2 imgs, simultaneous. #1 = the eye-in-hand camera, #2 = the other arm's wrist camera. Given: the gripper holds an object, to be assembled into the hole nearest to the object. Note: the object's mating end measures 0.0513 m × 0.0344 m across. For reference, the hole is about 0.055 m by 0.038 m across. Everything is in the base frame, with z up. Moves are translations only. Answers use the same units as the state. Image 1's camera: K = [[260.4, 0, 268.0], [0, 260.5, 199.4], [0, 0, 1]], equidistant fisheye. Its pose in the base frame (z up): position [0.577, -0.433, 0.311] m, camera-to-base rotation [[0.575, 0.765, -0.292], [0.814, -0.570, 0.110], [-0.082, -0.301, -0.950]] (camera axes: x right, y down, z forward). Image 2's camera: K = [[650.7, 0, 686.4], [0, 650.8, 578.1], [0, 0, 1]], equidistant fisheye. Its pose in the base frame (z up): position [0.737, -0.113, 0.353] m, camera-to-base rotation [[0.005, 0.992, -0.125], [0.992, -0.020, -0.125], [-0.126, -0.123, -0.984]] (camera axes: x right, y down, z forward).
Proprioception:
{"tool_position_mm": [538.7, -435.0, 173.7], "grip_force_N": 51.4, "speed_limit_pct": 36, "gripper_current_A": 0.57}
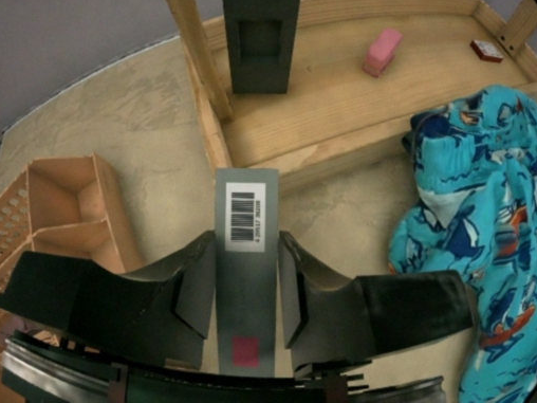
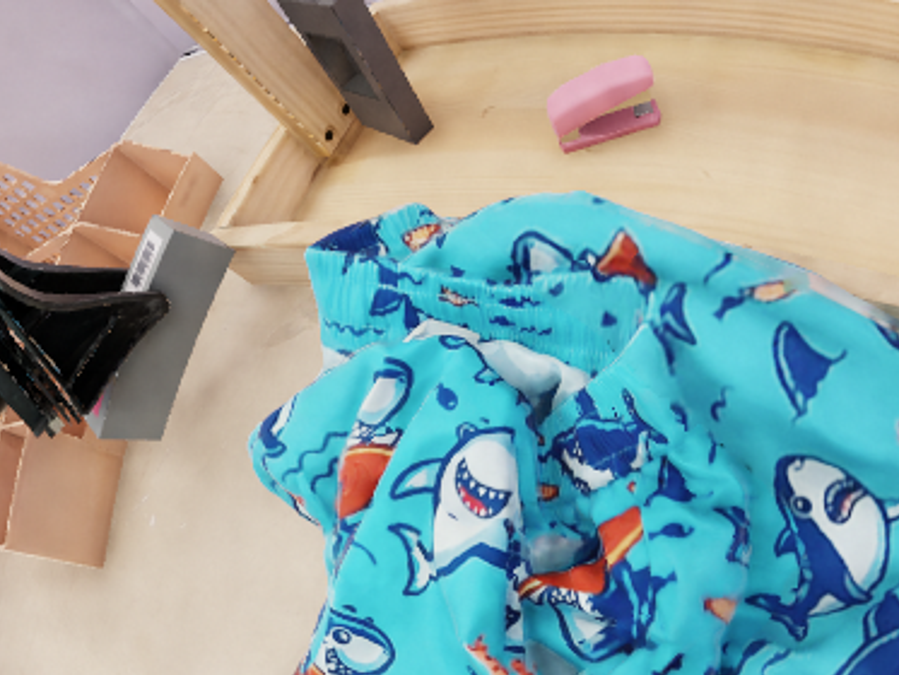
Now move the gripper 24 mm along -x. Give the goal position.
[514.7, -435.0, 173.7]
